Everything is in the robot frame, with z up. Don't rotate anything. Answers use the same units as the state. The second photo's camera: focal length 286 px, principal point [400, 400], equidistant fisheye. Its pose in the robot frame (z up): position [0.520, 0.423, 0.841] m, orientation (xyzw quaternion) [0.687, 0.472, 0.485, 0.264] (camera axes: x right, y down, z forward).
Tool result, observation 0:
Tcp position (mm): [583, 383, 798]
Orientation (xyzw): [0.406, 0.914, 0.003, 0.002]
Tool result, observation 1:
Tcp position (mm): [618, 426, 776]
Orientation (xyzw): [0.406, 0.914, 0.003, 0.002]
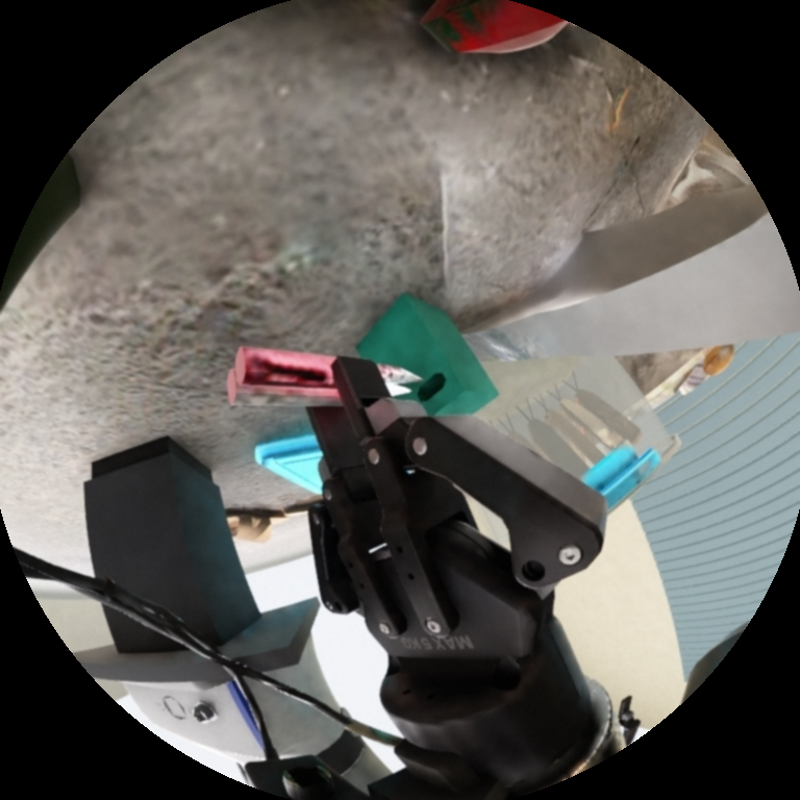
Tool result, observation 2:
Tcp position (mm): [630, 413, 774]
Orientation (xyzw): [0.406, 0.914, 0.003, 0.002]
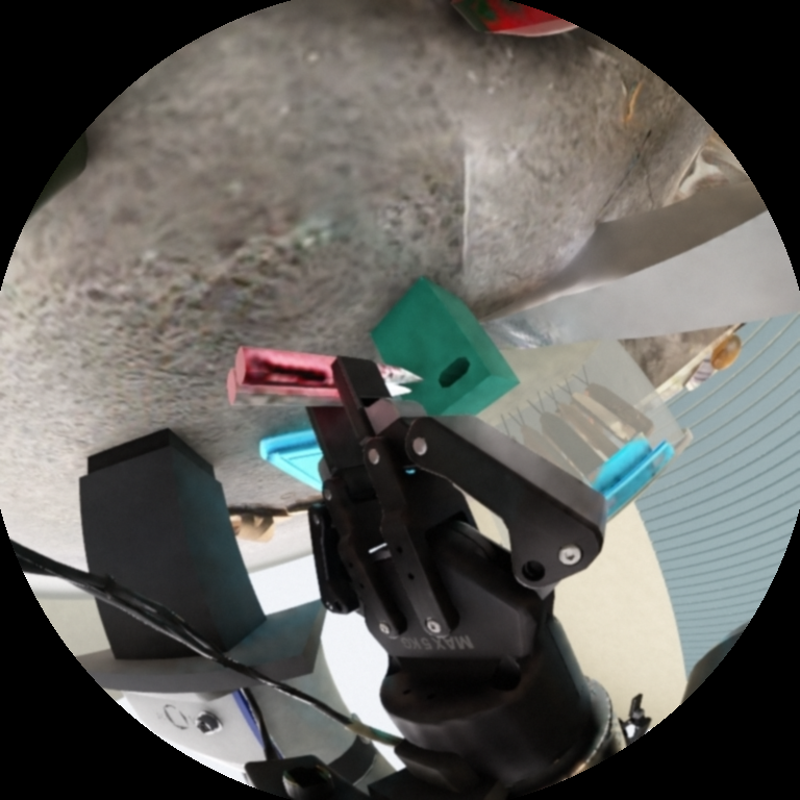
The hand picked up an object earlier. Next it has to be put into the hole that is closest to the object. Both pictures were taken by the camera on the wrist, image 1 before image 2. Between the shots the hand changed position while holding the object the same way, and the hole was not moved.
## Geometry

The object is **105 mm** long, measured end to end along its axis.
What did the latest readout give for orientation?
[0.406, 0.914, 0.003, 0.002]
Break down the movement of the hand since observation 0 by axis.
[47, 30, -24]
